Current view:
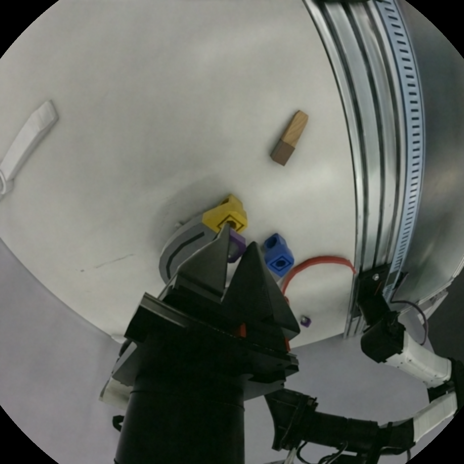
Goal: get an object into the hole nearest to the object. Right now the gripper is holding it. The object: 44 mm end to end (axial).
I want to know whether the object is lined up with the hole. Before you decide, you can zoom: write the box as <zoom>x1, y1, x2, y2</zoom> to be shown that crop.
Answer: <zoom>180, 170, 280, 270</zoom>
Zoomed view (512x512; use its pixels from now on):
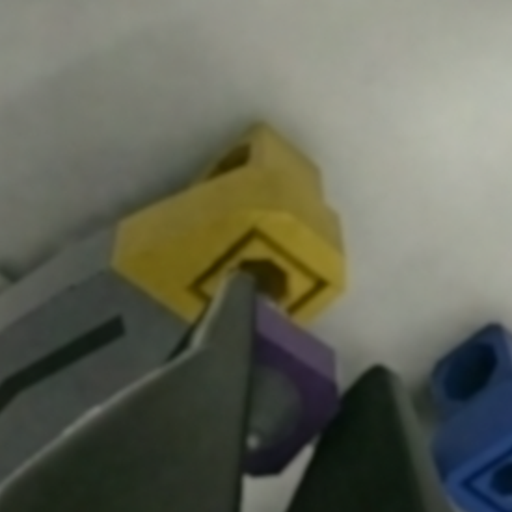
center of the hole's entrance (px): (256, 286)
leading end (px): (260, 306)
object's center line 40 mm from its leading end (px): (250, 429)
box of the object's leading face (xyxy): [242, 290, 278, 322]
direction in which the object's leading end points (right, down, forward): [0.03, -0.44, 0.90]
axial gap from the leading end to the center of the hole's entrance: 15 mm
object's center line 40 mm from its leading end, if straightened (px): (264, 473)
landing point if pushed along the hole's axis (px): (259, 257)
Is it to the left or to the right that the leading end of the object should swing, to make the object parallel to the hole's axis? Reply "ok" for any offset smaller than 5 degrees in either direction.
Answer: ok
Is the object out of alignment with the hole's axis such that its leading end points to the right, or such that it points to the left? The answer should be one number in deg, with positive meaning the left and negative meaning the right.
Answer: -2.6
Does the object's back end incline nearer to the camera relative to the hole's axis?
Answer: yes
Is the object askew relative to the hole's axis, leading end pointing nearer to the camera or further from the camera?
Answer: further
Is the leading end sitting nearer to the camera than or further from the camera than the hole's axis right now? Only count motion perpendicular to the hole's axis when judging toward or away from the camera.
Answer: nearer
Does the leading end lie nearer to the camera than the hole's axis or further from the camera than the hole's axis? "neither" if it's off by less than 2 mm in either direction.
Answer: nearer
